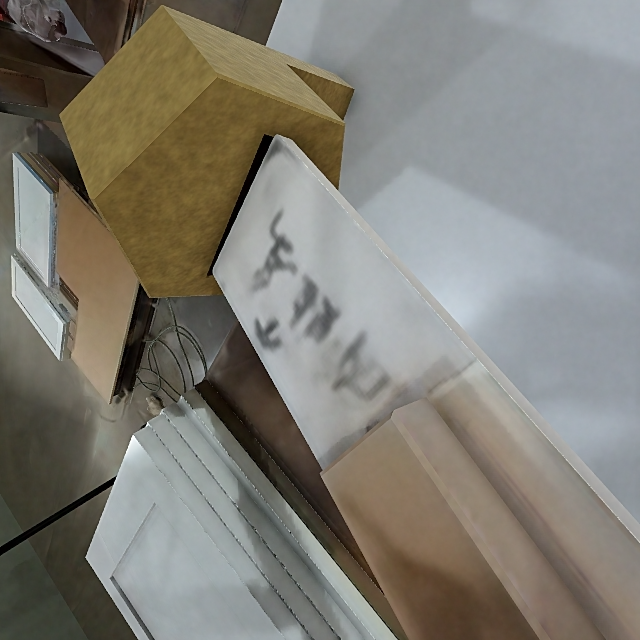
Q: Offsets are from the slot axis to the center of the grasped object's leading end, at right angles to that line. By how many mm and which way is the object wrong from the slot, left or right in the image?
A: 2.5 mm right
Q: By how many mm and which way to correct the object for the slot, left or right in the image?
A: 2.5 mm left
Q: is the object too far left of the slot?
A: no
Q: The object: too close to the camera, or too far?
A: Too close
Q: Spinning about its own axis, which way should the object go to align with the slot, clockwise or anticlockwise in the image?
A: It should go anticlockwise.
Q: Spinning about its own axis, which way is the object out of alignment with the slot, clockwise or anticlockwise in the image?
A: It's out clockwise.
